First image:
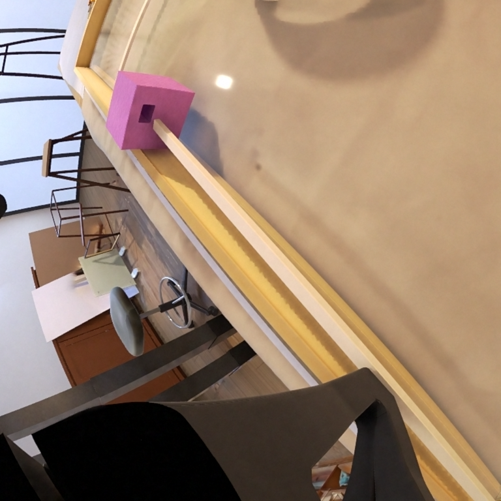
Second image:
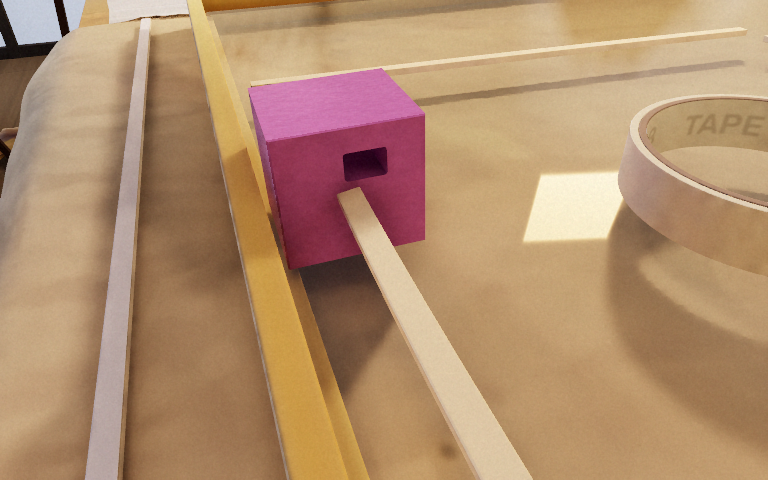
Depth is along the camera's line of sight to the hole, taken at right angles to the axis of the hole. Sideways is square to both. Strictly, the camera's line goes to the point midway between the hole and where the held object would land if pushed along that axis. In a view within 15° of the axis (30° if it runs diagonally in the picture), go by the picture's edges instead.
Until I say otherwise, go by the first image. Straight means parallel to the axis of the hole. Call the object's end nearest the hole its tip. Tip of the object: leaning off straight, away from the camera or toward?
Away

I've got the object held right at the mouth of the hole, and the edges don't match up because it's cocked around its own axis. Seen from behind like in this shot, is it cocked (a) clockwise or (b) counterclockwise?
b

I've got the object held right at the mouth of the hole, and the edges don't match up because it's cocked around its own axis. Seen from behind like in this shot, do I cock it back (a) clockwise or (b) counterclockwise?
a

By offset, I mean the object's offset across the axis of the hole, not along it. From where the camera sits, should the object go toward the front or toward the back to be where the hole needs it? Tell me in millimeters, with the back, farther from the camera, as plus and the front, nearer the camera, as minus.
-8.2 mm

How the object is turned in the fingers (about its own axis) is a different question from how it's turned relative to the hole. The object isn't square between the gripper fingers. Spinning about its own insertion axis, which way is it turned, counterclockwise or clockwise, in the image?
counterclockwise
